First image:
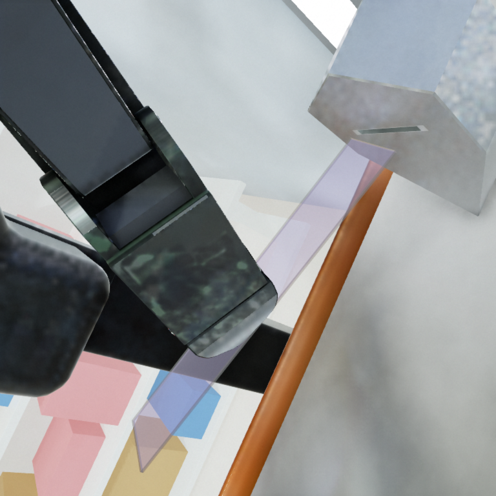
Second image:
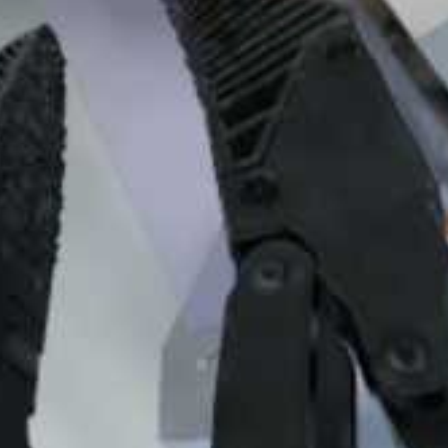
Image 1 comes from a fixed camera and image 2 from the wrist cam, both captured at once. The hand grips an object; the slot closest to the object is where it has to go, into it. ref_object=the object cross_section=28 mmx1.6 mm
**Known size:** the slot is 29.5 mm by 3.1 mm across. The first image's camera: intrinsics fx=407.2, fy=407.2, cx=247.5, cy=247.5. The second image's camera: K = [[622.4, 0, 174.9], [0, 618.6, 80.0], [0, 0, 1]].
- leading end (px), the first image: (372, 144)
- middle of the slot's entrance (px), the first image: (386, 130)
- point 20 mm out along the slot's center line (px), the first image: (365, 176)
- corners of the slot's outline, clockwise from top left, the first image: (357, 130), (416, 126), (421, 130), (361, 134)
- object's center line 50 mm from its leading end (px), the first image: (293, 245)
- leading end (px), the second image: (241, 316)
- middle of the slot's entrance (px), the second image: (249, 335)
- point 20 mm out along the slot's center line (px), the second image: (208, 282)
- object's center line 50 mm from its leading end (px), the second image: (175, 162)
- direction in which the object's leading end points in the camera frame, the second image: [0.36, 0.88, 0.31]
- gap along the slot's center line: 7.4 mm
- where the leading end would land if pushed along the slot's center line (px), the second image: (256, 336)
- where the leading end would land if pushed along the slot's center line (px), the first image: (379, 127)
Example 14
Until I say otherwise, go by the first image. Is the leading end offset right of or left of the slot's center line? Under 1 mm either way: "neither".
left
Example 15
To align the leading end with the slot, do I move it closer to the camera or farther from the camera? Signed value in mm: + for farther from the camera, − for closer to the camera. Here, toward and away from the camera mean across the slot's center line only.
-0.1
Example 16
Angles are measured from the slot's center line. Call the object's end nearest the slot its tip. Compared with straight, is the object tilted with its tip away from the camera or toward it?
It's tilted with its tip toward the camera.
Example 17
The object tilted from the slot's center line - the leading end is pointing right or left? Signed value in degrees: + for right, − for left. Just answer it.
14
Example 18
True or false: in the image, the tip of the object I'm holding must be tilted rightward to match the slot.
False
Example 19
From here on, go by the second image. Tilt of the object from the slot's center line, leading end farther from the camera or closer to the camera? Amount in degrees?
farther, 9°
